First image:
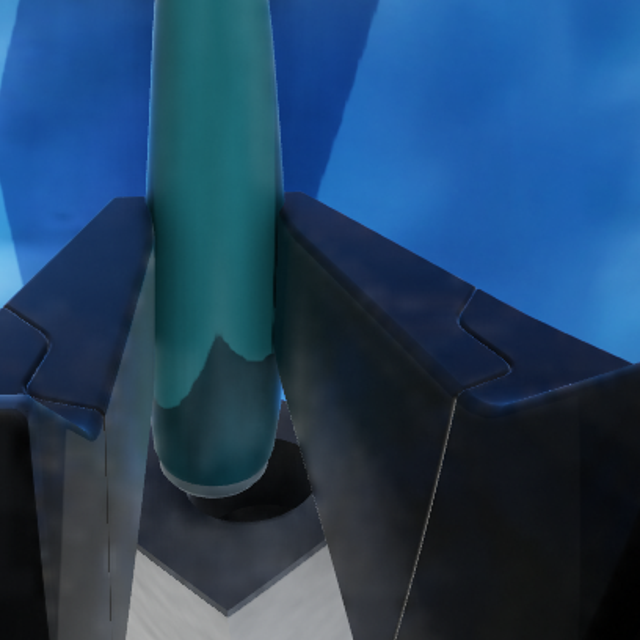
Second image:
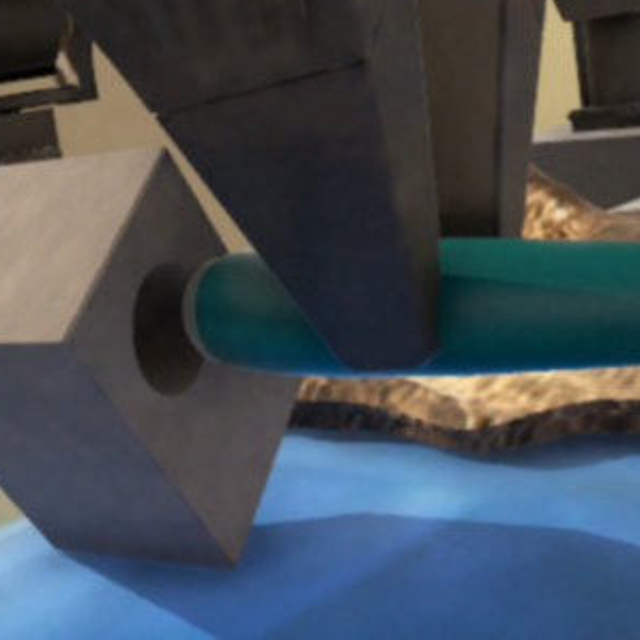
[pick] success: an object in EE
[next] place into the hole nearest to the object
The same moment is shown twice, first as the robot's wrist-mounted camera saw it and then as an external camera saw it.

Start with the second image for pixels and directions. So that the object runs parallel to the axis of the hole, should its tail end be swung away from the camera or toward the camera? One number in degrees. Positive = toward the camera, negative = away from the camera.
-7
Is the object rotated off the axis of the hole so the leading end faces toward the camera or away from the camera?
Away
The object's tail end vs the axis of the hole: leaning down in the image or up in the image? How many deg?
Down, 1°
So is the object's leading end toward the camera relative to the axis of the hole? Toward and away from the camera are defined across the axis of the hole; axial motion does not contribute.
No
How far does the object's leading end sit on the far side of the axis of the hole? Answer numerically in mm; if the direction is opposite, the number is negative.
4.4
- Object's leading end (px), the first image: [213, 472]
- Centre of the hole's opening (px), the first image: [251, 477]
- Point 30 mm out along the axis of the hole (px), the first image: [226, 275]
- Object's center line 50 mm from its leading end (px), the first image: [213, 90]
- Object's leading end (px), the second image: [208, 310]
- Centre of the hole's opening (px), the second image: [171, 329]
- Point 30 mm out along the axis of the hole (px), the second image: [387, 325]
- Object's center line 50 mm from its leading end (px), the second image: [583, 304]
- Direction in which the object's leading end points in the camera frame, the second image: [-0.74, 0.06, 0.67]
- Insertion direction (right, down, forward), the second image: [-0.82, 0.07, 0.57]
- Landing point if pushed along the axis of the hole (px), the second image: [189, 311]
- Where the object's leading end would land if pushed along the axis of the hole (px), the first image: [216, 489]
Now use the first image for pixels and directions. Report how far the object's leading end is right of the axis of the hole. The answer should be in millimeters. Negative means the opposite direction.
-4.8
